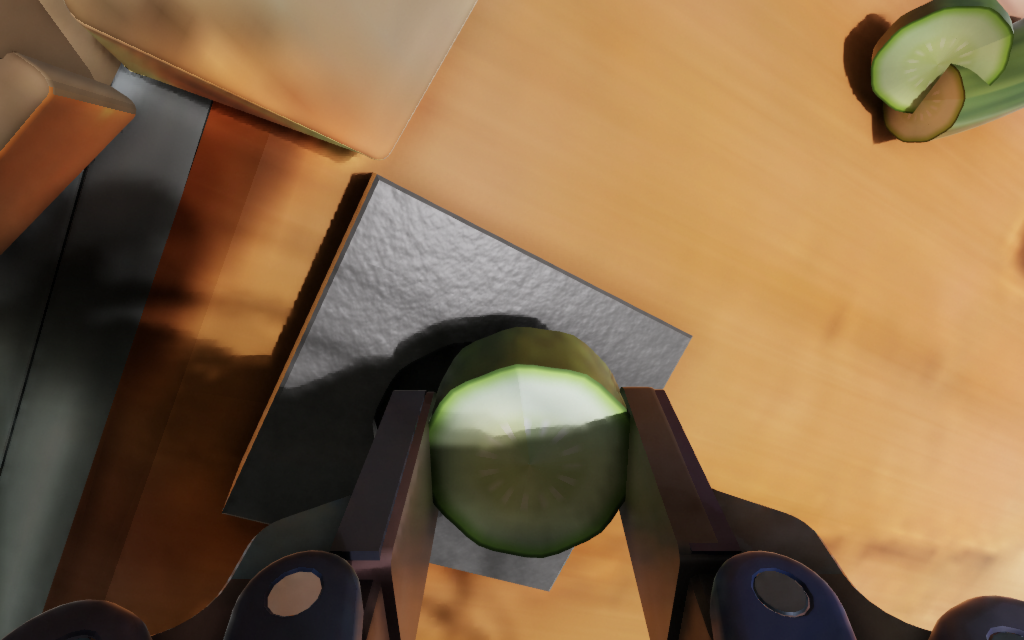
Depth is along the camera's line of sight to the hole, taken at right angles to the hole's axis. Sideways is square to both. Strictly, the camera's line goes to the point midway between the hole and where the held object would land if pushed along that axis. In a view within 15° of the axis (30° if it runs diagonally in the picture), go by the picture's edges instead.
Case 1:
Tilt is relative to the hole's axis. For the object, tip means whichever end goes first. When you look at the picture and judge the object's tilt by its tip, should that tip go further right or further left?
The tip should go further left.

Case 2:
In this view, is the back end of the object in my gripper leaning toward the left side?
Yes

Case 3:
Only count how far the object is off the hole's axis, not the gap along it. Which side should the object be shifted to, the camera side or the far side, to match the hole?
The far side, 3 mm.

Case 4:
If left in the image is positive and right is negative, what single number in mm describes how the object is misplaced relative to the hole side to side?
-12 mm

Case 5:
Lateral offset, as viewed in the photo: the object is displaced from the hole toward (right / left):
Right

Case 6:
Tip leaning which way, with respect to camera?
Away from the camera.

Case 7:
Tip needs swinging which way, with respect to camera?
Toward the camera.

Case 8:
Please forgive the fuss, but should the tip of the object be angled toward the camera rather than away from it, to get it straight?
Yes
